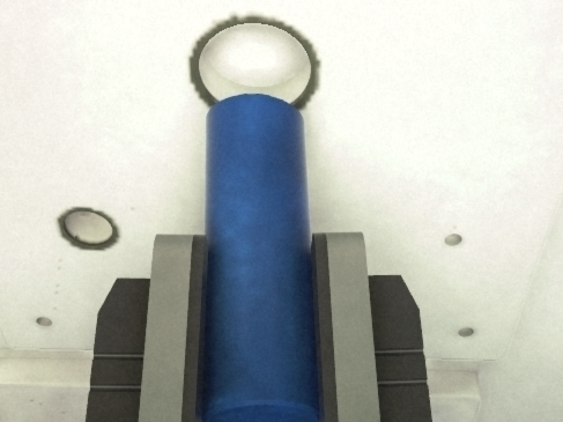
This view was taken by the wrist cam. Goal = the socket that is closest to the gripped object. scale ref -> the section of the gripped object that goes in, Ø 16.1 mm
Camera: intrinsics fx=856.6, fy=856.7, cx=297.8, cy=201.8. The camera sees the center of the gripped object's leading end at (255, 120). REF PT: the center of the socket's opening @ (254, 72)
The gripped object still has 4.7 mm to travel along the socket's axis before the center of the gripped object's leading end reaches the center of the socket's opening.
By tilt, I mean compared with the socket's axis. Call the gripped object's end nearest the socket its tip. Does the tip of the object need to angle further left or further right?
Further right
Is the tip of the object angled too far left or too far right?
Too far left
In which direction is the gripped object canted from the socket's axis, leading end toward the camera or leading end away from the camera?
Toward
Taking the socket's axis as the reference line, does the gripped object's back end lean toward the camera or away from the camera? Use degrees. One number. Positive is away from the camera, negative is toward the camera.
14
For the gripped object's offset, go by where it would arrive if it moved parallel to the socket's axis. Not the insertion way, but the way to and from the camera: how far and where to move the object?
5.9 mm closer to the camera
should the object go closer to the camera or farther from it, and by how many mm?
closer to the camera, 5.9 mm
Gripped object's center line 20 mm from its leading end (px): (257, 229)
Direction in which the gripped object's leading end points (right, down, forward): [-0.04, -0.86, 0.52]
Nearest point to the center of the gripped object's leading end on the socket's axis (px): (253, 90)
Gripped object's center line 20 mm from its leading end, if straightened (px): (248, 208)
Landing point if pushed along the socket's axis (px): (256, 101)
